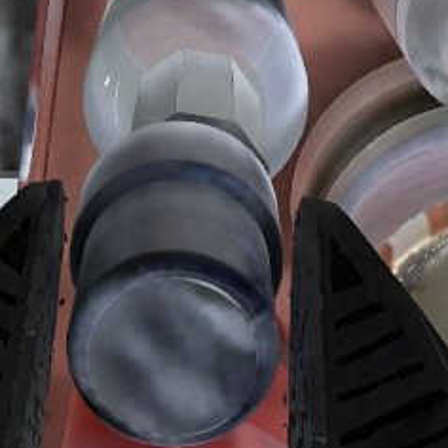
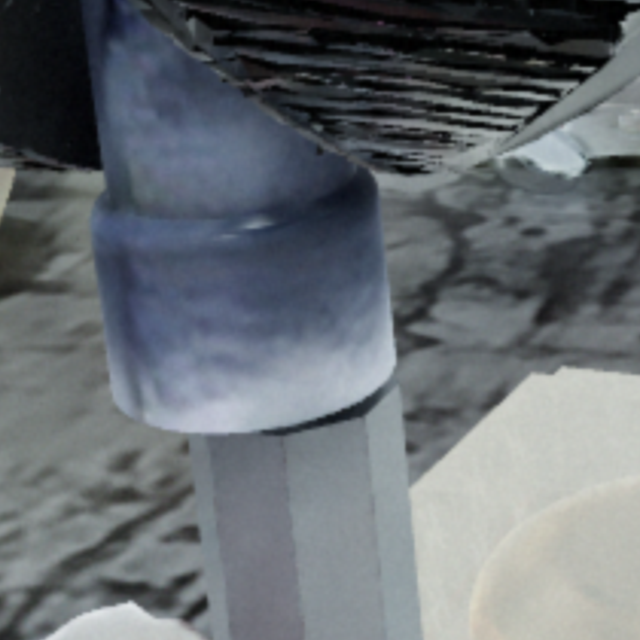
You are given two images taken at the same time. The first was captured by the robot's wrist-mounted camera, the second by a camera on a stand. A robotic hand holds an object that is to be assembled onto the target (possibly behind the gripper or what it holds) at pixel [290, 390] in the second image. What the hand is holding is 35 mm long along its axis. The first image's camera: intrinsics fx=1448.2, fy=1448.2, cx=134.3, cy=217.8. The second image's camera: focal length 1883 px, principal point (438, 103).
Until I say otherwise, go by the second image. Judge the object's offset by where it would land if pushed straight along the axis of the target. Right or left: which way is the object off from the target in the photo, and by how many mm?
Left, 2.5 mm
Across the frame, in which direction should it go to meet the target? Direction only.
right
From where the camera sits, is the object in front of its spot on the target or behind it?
in front
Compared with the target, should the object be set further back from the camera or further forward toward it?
Further back
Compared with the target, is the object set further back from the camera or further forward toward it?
Further forward
